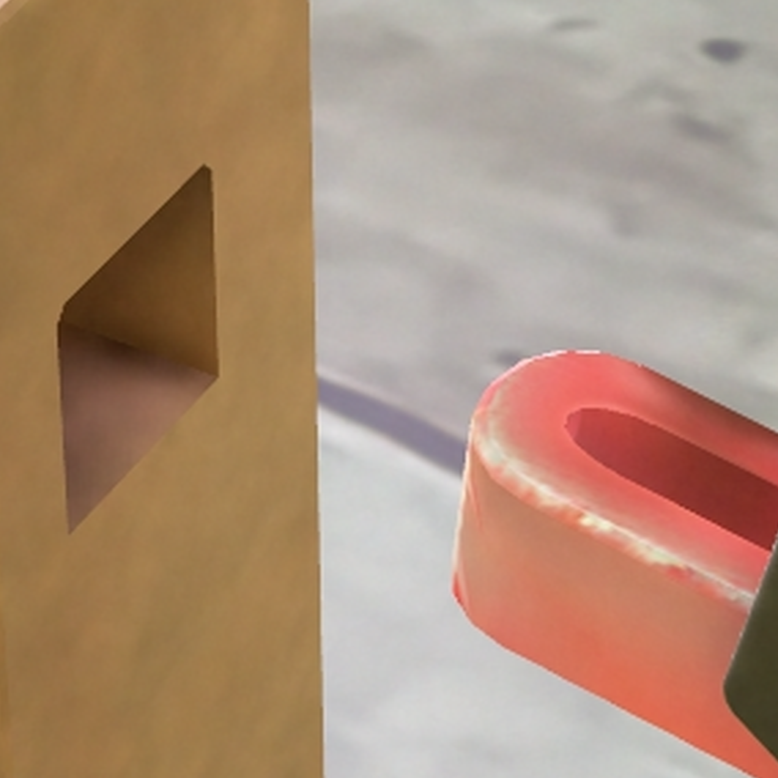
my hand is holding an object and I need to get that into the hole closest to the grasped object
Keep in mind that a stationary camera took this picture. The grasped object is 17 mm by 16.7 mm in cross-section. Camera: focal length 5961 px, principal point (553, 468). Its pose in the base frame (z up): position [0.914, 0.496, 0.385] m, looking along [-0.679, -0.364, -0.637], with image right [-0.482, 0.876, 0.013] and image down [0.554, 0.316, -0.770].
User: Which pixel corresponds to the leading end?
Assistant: (480, 454)
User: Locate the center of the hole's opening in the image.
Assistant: (139, 345)
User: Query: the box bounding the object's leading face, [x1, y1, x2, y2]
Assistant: [435, 337, 525, 569]
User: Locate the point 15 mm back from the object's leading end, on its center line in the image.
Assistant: (654, 543)
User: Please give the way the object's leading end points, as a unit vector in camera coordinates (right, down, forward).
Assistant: [-0.85, -0.44, 0.28]
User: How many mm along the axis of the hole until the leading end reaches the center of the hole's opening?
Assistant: 29.7 mm
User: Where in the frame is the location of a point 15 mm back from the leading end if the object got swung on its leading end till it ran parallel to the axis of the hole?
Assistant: (658, 518)
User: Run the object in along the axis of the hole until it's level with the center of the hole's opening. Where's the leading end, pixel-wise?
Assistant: (138, 330)
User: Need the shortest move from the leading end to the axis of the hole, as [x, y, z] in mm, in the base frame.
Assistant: [-0.2, 0.0, -1.6]
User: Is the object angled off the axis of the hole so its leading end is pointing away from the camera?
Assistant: No
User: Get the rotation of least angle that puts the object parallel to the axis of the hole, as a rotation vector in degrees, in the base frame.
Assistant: [8, 0, 1]
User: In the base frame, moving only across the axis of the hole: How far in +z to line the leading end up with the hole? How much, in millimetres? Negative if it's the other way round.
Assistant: -1.6
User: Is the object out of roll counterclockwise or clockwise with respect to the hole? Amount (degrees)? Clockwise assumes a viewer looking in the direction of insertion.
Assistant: Counterclockwise, 3 degrees
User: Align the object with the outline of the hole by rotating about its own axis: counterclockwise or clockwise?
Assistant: Clockwise
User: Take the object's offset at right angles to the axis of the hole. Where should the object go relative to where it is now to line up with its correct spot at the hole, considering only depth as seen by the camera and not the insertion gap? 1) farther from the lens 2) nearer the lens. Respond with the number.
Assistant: 1
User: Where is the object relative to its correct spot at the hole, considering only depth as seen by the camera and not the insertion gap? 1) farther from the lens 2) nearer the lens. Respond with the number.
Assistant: 2
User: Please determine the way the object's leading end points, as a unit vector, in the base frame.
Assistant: [-0.02, -0.99, 0.14]
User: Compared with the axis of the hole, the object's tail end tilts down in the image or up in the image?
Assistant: Down
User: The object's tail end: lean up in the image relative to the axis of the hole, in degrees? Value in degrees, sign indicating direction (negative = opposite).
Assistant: -7
